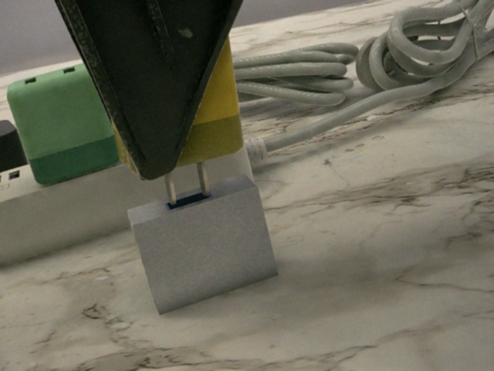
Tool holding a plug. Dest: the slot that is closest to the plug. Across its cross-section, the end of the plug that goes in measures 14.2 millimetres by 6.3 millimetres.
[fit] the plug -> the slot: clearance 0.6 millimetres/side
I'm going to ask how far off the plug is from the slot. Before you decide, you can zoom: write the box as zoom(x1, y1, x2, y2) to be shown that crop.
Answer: zoom(130, 150, 230, 250)
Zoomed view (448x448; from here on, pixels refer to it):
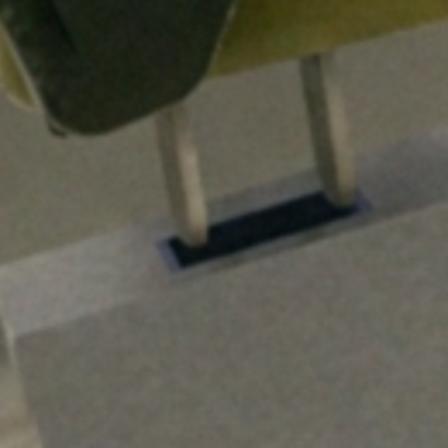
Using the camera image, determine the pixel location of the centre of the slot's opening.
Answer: x=263, y=226
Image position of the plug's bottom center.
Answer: x=266, y=221
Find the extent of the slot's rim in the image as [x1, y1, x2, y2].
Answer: [165, 184, 362, 269]
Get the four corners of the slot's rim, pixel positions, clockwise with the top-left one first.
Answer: x=165, y=240, x=342, y=184, x=362, y=211, x=181, y=269
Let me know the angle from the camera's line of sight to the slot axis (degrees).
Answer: 69
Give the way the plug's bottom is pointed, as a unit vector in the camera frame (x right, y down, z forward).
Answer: [0.13, 0.94, 0.33]
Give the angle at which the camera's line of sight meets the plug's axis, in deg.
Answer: 71
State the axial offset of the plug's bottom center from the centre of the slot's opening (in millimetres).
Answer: 1.1
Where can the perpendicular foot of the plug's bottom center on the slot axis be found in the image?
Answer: x=259, y=213
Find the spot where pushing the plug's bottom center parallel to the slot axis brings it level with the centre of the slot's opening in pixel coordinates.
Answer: x=270, y=233
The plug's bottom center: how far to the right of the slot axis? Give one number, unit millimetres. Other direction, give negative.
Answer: 0.4
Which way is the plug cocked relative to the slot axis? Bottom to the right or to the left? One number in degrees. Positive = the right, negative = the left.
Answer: -5
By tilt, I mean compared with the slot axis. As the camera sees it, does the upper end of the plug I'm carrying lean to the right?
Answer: Yes
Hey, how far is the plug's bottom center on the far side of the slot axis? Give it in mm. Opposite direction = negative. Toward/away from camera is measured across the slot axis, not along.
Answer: -2.1
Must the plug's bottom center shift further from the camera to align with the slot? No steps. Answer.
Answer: yes
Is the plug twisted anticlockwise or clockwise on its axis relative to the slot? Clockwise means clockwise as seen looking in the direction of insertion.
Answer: anticlockwise
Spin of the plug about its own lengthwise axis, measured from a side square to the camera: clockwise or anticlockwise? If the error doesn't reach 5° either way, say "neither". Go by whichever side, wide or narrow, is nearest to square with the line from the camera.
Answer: anticlockwise
